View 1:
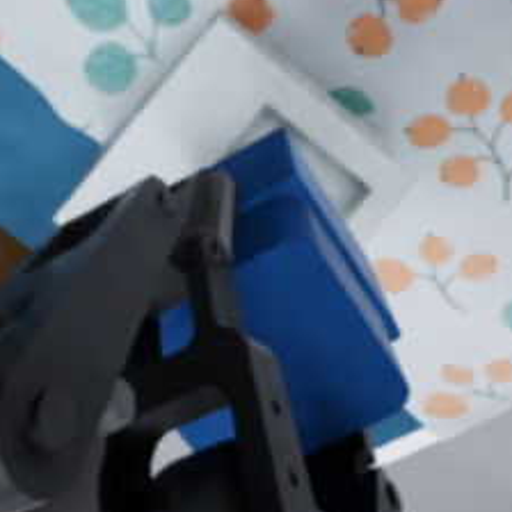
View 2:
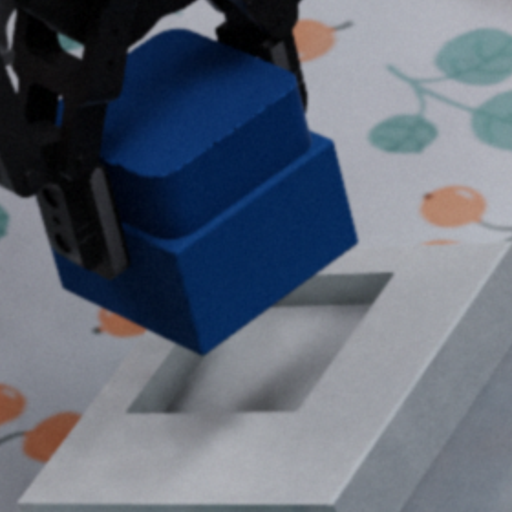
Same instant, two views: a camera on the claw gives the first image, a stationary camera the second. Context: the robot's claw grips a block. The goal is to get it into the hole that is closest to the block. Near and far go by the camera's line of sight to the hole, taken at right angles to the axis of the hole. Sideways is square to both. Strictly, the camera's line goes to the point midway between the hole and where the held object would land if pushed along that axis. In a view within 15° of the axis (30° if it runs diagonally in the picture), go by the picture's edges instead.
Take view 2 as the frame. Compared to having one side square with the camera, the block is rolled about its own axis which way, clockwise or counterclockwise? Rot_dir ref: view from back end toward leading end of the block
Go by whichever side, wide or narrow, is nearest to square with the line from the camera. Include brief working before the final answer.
Across its leading end, its midline runs from (130, 323) to (287, 211)
Square to the camera, that would run from (105, 295) to (315, 238)
So it's rolled about 34° counterclockwise
Answer: counterclockwise

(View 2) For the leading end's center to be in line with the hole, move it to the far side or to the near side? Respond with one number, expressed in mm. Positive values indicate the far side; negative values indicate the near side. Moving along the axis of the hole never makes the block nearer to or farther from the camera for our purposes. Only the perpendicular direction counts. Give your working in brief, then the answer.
View 2: leading end at (210, 266), hole at (259, 342)
View 1: leading end at (251, 234), hole at (274, 201)
Let g be the gap along the axis, d the offset away from view 2's camera, and s the offset to the right in view 2
s ≈ -2.6 mm
In view 2 it looks 26.1 mm out along the axis: 0.87 g + 0.49 d = 26.1
In view 1 it looks -13.4 mm across the axis (right is positive): 0.92 d - 0.4 s = -13.4
Solving: g = 38.8 mm, d = -15.7 mm
Answer: +15.7

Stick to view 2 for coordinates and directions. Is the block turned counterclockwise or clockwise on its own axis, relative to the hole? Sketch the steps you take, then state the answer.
Across its leading end, its midline runs from (130, 323) to (287, 211)
Matched to the hole, that would run from (156, 331) to (262, 204)
So it's rolled about 18° clockwise
Answer: clockwise

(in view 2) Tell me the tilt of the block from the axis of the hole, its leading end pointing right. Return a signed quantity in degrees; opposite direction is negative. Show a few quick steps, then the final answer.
Leading end at (210, 266)
50 mm back along its center line: (172, 126)
If it were straight, that would be at (139, 129)
The difference has a component of 31.0 px right
At about 3.52 px/mm, that's 31.0 / 3.52 = 8.8 mm
Its back end leans asin(8.8 / 50) = 10° that way, so its leading end points left
Answer: -10

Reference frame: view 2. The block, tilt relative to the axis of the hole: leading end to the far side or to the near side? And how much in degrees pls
far side, 6°

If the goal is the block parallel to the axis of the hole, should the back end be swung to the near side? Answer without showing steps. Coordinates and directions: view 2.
no
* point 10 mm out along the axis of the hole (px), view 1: (279, 209)
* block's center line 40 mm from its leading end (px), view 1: (257, 315)
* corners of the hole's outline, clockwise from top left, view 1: (265, 101), (373, 189), (283, 297), (173, 213)
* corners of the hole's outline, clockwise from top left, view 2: (225, 278), (395, 272), (296, 411), (124, 413)
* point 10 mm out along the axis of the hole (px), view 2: (246, 316)
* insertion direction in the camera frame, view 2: [0.42, 0.80, 0.43]
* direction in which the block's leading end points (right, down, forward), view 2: [0.23, 0.82, 0.52]
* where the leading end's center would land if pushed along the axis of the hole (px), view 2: (264, 370)
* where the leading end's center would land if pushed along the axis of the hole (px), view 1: (239, 199)

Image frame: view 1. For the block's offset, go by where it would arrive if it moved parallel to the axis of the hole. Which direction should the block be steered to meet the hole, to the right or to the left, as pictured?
It should be steered to the right.
